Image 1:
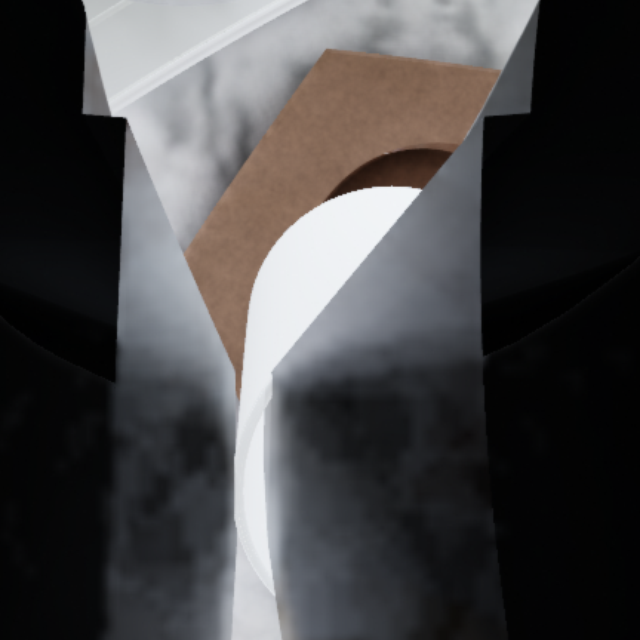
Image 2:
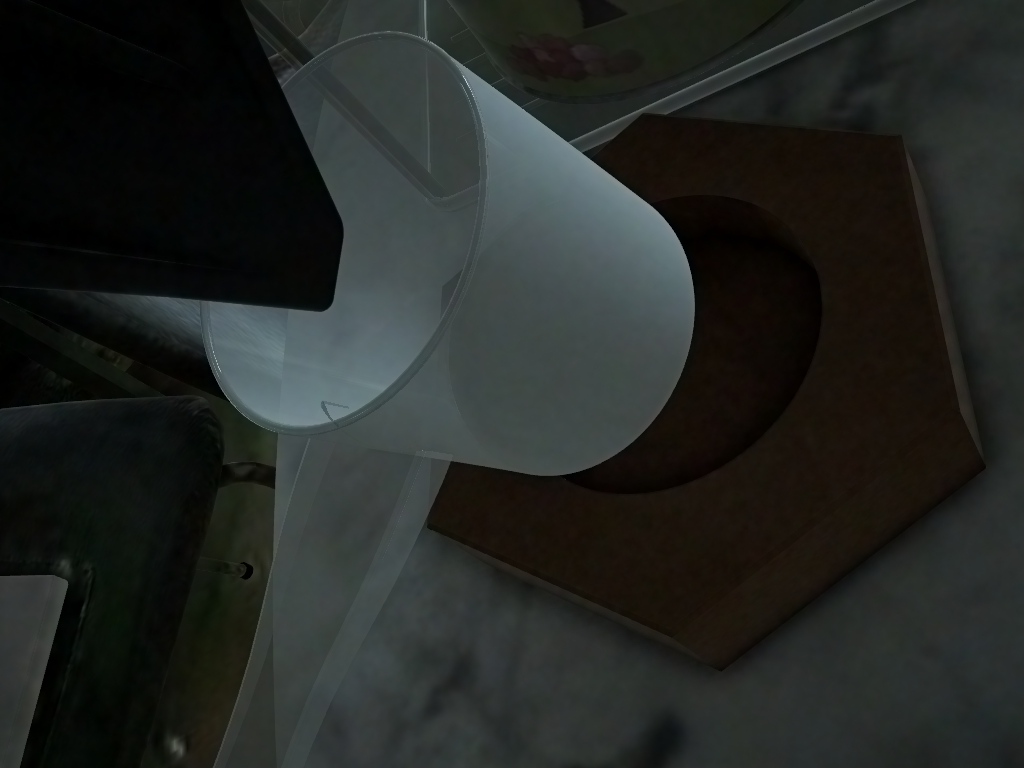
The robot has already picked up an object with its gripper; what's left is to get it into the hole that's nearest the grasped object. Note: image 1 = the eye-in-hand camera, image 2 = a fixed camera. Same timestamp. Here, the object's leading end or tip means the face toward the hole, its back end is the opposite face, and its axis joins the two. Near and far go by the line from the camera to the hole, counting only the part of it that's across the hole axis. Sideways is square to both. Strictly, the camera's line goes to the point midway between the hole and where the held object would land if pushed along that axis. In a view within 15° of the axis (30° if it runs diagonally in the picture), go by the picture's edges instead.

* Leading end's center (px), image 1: (384, 317)
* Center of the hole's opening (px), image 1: (439, 288)
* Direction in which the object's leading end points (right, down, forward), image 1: [-0.12, -0.37, 0.92]
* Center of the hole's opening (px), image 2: (653, 336)
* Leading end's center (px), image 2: (565, 330)
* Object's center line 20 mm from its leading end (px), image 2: (482, 294)
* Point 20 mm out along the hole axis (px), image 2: (592, 264)
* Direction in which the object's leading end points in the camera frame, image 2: [0.59, 0.20, 0.78]
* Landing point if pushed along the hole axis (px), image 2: (585, 350)
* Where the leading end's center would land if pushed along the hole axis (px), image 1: (378, 313)
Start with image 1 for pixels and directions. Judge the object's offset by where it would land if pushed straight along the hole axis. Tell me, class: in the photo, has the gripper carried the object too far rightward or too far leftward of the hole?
It has carried it too far leftward.
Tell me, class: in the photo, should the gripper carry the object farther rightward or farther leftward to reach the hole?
It should carry it farther rightward.
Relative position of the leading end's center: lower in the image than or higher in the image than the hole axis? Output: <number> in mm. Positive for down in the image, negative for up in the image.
4.0
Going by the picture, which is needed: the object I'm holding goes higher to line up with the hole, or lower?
higher
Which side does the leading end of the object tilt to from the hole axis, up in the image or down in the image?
Up
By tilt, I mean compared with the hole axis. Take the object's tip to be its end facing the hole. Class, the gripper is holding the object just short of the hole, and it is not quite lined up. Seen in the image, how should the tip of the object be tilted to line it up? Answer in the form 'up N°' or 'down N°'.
down 15°
